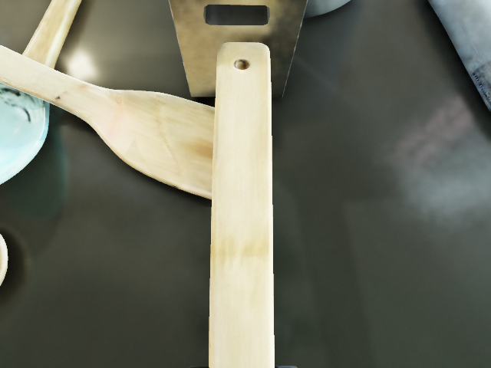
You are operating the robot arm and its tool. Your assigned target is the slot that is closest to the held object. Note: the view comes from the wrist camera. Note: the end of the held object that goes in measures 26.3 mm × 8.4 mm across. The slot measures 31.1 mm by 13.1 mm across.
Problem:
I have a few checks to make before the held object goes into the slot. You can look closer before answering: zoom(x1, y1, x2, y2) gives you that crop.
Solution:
zoom(110, 0, 390, 280)
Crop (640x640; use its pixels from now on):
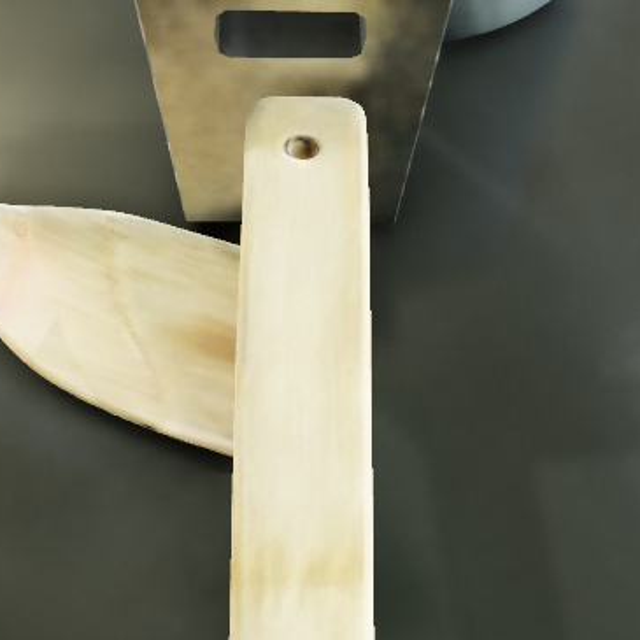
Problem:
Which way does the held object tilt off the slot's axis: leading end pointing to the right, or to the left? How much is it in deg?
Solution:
right, 1°
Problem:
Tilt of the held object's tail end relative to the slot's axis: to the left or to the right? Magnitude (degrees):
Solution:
left, 1°
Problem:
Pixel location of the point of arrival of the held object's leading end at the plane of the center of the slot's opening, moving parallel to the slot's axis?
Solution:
(305, 85)
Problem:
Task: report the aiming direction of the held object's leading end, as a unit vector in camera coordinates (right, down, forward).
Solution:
[0.00, -0.89, 0.45]
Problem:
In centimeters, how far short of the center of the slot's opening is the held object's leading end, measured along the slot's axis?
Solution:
0.53 cm
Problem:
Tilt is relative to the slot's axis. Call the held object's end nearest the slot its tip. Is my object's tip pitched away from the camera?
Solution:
Yes.
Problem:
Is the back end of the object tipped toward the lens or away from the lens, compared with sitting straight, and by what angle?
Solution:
Toward the lens, 11°
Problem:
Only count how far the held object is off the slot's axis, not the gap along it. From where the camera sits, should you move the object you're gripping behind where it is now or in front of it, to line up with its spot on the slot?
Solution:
In front
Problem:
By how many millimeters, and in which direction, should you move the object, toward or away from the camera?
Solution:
15.1 mm toward the camera
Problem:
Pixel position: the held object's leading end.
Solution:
(306, 106)
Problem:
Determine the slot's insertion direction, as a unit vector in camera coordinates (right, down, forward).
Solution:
[-0.01, -0.96, 0.27]
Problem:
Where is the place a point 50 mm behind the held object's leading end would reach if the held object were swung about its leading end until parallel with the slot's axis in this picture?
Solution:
(308, 316)
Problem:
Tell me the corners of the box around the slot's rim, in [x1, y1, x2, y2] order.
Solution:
[214, 10, 366, 58]
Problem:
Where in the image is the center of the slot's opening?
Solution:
(290, 35)
